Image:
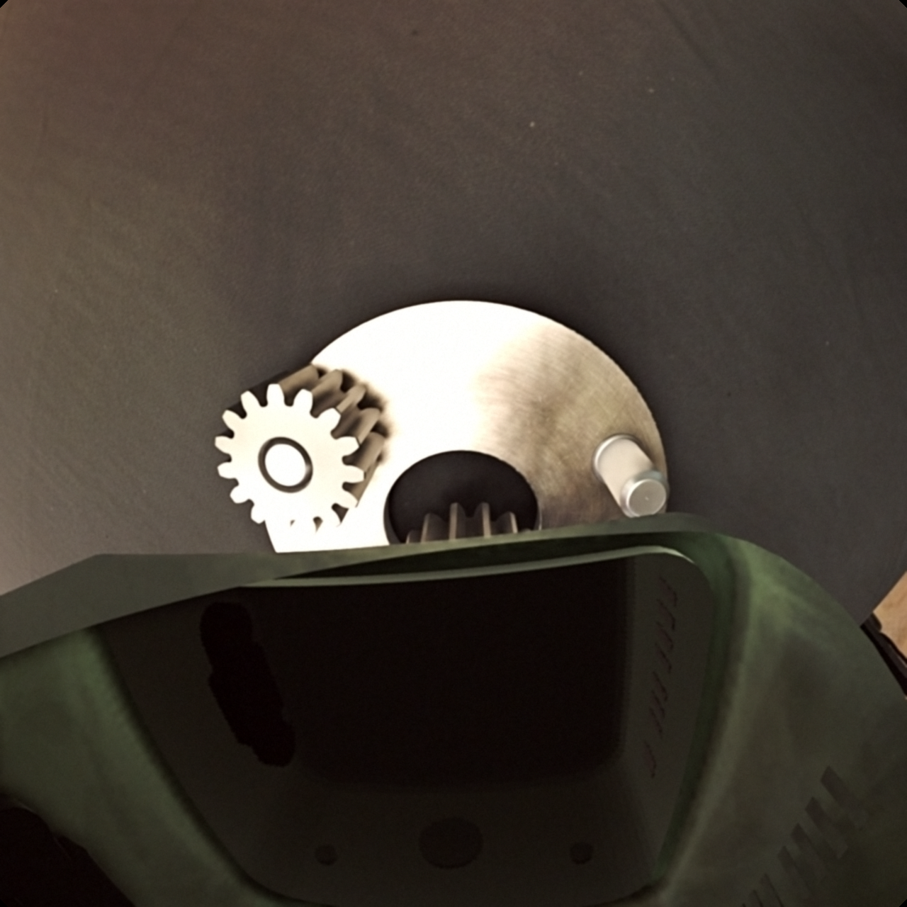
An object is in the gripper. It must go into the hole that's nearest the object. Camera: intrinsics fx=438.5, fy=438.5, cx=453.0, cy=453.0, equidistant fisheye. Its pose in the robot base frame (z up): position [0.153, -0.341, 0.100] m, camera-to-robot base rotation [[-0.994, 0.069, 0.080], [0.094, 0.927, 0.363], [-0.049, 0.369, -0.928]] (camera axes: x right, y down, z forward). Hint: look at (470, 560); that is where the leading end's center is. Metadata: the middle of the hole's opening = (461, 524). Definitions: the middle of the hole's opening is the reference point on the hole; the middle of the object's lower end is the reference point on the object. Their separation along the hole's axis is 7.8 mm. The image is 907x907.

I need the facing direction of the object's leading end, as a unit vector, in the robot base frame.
[0.02, 0.00, -1.00]
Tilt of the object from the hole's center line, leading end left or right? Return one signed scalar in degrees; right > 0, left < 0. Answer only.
-1.0
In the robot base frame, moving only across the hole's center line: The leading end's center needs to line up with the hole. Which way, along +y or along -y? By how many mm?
-y, 8.8 mm
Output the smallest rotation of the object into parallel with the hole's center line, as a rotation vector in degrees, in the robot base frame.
[0, 1, 0]
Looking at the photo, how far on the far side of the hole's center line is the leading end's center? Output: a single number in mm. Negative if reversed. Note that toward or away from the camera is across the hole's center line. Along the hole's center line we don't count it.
+8.5
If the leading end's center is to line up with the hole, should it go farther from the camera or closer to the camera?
Closer
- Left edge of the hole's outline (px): (383, 520)
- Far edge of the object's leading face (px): (467, 610)
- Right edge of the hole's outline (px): (540, 527)
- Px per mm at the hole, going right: 3.1
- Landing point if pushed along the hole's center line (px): (470, 546)
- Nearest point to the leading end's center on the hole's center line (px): (460, 537)
